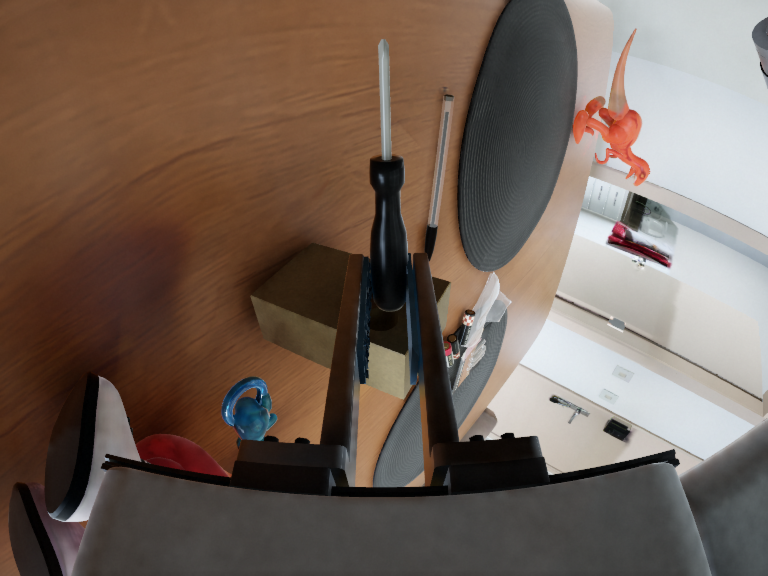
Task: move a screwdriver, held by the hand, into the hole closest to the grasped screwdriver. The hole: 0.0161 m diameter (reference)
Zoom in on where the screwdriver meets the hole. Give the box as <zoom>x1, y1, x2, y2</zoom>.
<zoom>310, 170, 520, 380</zoom>
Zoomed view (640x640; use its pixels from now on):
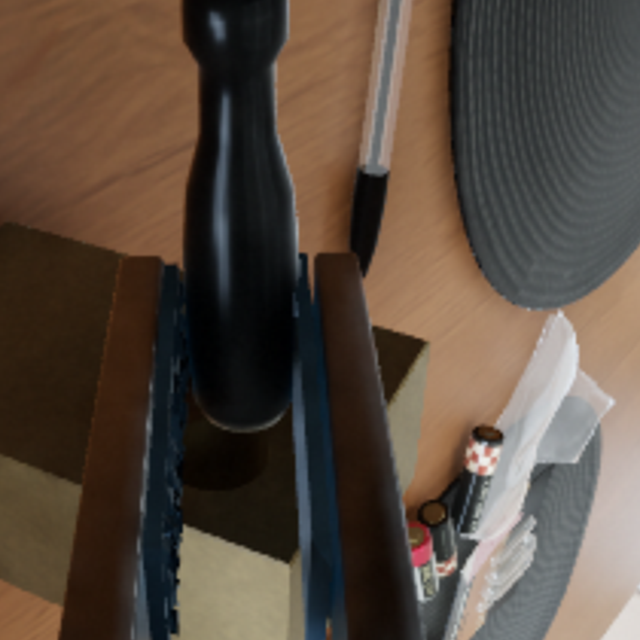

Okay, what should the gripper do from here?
Tilt the screwdriver's rear end 3 degrees closer to the camera, pivoting on its leading end. Move the screwdriver 4.2 mm left and 2.2 mm farther from the camera. Then slide it straight in.
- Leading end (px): (244, 412)
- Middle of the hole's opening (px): (217, 453)
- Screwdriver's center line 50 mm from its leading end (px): (237, 90)
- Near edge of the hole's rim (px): (217, 491)

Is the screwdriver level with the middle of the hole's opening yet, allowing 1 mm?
No
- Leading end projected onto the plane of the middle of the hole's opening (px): (244, 462)
